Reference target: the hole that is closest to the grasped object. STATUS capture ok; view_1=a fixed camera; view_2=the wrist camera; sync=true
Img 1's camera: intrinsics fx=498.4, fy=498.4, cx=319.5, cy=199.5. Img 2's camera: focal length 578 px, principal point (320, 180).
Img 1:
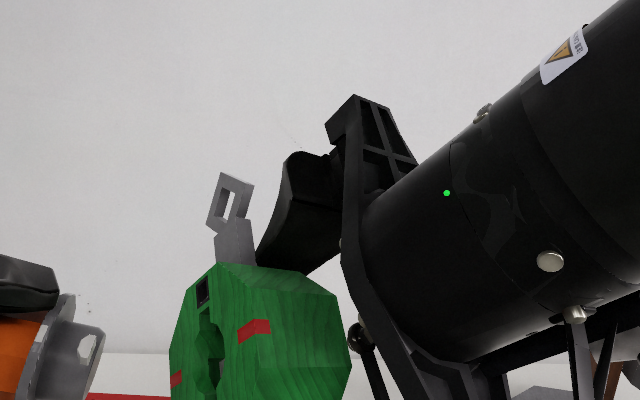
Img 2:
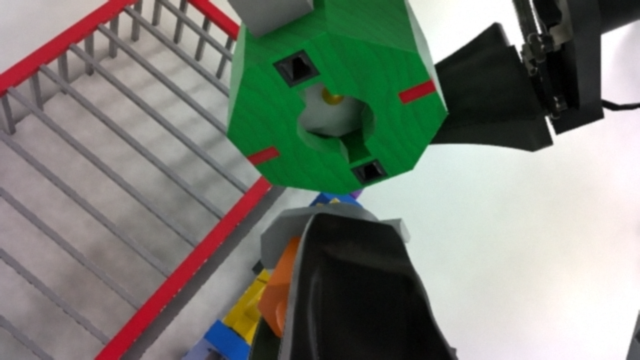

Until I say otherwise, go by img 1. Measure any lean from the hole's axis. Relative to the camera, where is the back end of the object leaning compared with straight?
Away from the camera
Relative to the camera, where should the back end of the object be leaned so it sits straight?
Toward the camera
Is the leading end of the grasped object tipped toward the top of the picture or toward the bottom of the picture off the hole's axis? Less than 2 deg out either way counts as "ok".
down
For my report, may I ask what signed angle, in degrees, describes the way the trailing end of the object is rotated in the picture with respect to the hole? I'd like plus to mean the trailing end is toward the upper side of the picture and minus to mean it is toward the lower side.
+12°
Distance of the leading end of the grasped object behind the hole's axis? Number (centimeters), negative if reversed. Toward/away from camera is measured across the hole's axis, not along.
-0.03
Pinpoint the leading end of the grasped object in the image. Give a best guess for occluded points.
(94, 367)
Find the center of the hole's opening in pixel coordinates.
(207, 358)
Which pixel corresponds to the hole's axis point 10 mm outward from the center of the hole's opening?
(182, 358)
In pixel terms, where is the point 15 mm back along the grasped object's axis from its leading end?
(45, 357)
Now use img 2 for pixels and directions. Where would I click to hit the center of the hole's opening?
(336, 125)
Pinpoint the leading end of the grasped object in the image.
(349, 230)
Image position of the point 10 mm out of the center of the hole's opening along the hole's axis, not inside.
(338, 148)
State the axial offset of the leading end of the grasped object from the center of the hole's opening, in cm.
3.98 cm
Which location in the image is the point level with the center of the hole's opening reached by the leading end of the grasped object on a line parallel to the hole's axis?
(338, 130)
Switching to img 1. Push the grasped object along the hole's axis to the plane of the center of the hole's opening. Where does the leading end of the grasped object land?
(208, 364)
